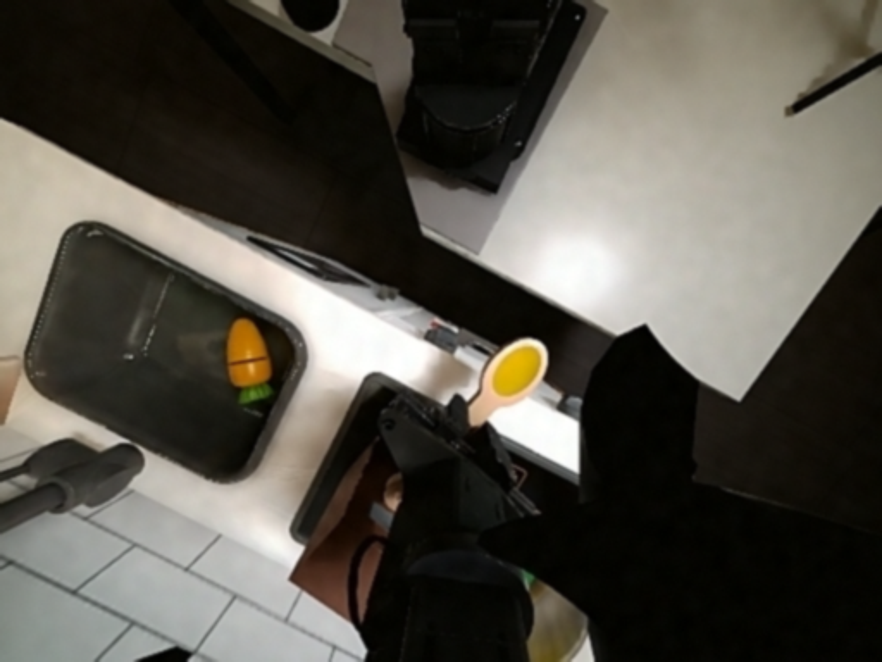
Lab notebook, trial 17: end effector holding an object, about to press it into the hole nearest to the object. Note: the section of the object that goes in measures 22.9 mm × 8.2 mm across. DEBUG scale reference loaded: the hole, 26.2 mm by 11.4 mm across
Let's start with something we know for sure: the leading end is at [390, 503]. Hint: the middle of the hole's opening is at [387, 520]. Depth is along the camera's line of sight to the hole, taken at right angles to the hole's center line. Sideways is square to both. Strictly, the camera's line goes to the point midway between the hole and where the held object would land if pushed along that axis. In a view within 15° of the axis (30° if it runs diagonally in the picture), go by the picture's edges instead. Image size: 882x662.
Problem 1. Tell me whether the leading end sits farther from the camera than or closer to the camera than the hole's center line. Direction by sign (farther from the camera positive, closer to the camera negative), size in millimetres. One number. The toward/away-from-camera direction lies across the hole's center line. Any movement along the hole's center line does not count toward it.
+8.9

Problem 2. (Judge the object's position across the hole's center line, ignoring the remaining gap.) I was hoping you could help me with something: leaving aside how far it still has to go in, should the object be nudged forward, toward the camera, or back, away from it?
forward

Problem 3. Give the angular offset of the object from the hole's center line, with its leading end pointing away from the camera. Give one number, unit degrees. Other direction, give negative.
-5

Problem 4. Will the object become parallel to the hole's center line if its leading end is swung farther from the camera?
yes

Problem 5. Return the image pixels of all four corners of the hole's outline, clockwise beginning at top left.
[374, 501], [404, 524], [401, 540], [369, 516]

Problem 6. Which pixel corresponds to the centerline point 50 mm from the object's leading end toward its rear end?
[439, 451]

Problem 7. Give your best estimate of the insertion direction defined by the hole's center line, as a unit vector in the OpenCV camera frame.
[-0.65, 0.75, 0.11]

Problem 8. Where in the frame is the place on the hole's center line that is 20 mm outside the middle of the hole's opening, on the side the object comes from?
[407, 499]

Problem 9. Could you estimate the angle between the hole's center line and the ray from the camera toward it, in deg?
50 deg

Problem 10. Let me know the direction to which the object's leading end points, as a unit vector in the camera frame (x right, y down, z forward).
[-0.67, 0.74, 0.02]

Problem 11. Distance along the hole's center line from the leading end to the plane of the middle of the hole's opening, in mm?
1.8 mm

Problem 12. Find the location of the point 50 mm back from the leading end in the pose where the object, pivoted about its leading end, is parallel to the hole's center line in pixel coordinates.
[437, 453]

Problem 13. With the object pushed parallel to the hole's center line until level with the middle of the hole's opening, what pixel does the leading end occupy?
[388, 505]
